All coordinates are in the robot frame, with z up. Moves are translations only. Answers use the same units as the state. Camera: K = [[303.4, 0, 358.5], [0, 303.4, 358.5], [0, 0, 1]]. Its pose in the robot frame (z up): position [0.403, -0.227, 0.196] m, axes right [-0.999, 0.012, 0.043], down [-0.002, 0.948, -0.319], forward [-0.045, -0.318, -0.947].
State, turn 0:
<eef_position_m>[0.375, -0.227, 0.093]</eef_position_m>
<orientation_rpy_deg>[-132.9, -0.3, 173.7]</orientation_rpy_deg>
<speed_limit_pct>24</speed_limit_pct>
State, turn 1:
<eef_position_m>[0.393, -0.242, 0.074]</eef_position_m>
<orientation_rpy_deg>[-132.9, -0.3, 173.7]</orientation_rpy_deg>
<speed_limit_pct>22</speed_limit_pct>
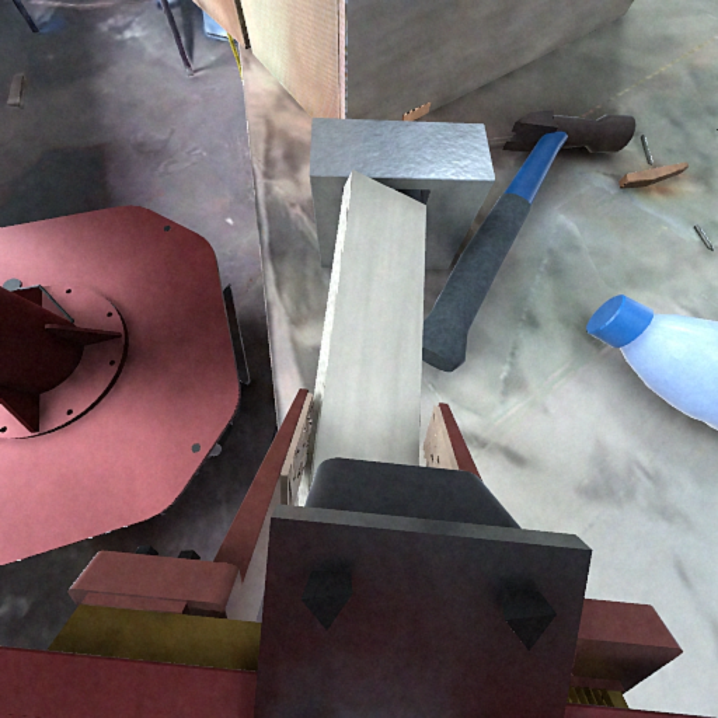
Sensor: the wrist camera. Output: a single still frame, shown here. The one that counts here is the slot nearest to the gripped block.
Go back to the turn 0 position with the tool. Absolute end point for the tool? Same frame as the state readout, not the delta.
[0.375, -0.227, 0.093]
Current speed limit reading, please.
22%
